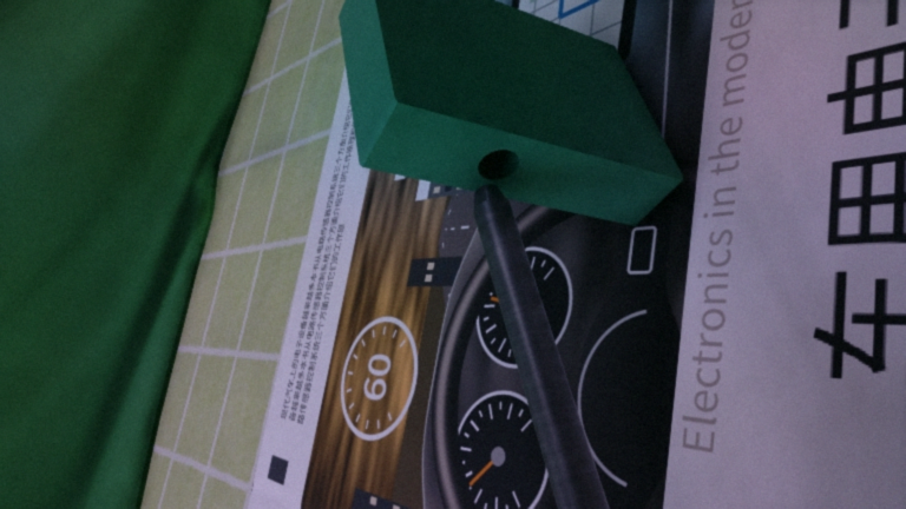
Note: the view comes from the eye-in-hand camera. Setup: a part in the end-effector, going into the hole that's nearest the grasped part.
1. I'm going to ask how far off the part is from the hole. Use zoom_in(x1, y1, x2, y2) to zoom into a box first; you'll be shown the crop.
zoom_in(400, 100, 670, 370)
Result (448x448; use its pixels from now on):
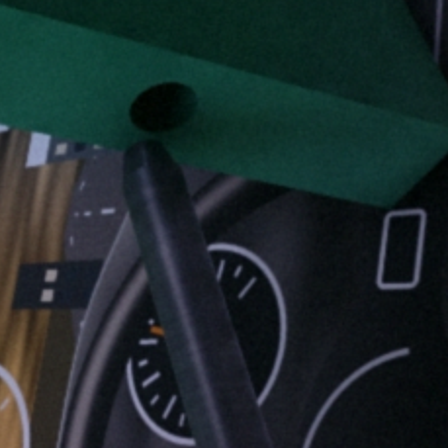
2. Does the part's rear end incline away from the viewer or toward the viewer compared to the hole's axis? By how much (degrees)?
5° away
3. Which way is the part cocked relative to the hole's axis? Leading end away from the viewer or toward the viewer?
toward
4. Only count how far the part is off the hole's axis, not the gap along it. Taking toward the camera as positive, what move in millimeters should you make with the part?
2.5 mm
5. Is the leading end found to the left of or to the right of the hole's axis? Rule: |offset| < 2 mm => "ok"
left
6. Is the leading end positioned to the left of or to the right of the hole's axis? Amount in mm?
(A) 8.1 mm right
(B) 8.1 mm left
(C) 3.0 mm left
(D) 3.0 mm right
C
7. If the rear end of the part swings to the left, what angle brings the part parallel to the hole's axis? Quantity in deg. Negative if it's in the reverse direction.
1
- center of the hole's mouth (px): (163, 108)
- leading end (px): (143, 152)
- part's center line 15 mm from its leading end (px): (184, 284)
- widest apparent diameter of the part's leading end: 50 px
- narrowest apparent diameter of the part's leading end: 29 px
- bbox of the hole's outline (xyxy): [129, 82, 198, 132]
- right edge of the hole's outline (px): (197, 97)
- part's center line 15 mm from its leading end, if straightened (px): (179, 278)
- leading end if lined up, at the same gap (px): (169, 127)
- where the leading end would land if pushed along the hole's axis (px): (138, 133)
